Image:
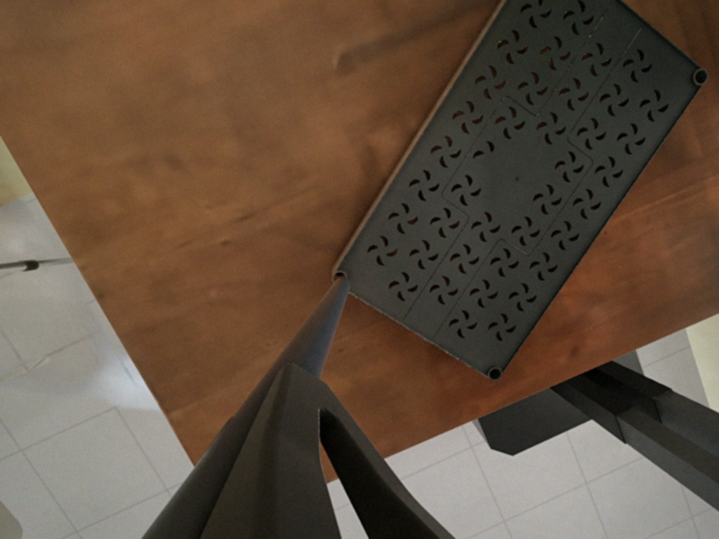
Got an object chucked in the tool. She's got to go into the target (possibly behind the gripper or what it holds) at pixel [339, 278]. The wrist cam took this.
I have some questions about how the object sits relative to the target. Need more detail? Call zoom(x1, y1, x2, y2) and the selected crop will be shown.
zoom(300, 260, 400, 360)
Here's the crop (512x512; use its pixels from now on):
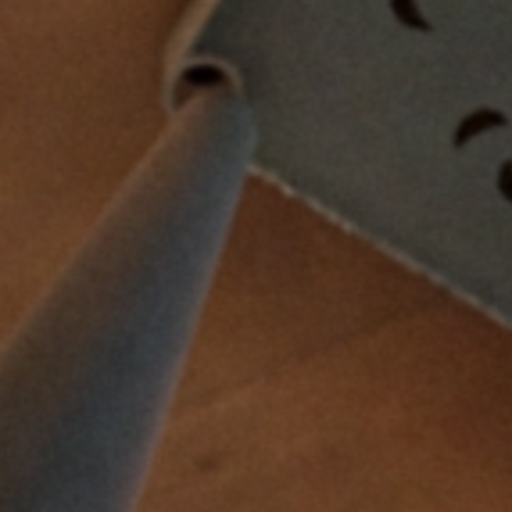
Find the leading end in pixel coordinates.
[221, 120]
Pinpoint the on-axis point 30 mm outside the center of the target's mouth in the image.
[201, 119]
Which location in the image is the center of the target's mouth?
[202, 95]
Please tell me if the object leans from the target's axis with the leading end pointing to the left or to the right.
right
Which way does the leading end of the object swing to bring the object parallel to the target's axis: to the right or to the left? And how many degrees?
left, 4°
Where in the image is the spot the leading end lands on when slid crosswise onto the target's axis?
[202, 101]
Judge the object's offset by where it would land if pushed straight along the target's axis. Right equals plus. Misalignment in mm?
3.8 mm
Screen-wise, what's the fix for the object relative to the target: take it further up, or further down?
Take it further up on the screen.
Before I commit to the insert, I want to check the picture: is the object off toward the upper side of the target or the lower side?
It's off toward the lower side in the picture.
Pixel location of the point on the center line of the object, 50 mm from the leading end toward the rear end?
[199, 162]
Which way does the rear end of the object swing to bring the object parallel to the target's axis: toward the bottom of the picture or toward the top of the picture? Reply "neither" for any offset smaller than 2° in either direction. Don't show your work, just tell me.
neither
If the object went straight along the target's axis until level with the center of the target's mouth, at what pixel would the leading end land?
[221, 113]
